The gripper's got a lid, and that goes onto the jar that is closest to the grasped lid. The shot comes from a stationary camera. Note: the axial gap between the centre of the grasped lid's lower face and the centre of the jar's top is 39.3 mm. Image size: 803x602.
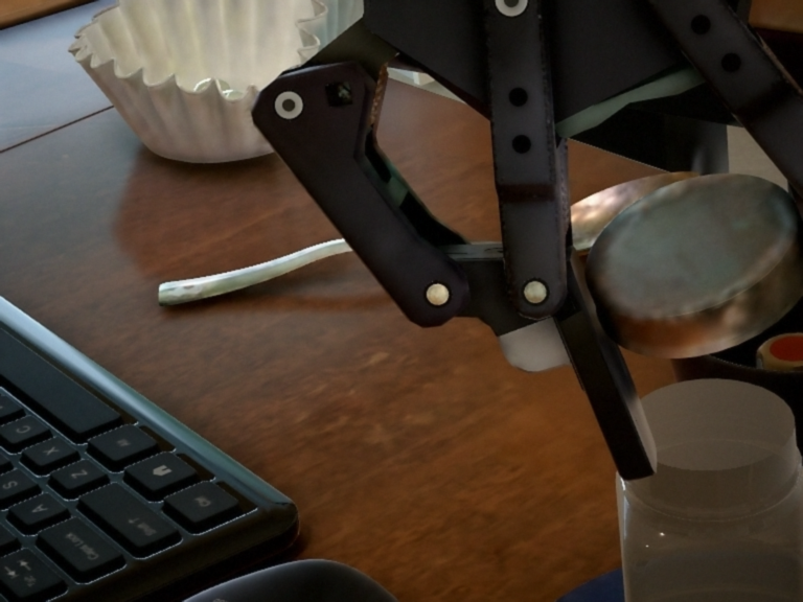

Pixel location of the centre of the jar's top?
(708, 421)

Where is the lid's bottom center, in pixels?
(705, 281)

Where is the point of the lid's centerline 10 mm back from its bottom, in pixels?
(690, 244)

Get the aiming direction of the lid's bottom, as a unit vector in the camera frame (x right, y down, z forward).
[0.38, 0.74, 0.56]

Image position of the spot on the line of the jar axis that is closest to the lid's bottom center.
(699, 261)

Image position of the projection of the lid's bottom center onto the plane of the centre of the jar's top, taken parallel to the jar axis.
(713, 444)

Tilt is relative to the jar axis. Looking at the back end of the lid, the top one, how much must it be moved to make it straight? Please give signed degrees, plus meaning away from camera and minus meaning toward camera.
+10°

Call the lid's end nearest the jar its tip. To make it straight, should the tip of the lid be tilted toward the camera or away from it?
The tip should be tilted 10° toward the camera.

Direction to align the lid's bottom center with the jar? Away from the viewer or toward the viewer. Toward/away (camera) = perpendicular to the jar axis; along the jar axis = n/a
Away

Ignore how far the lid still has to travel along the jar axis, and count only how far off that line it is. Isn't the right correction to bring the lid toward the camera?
No

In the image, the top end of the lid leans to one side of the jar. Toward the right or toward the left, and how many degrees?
Toward the left, 14°

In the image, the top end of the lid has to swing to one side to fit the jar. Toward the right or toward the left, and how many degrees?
Toward the right, 14°

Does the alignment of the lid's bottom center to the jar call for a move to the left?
Yes

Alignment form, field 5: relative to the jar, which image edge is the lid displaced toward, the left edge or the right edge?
Right edge
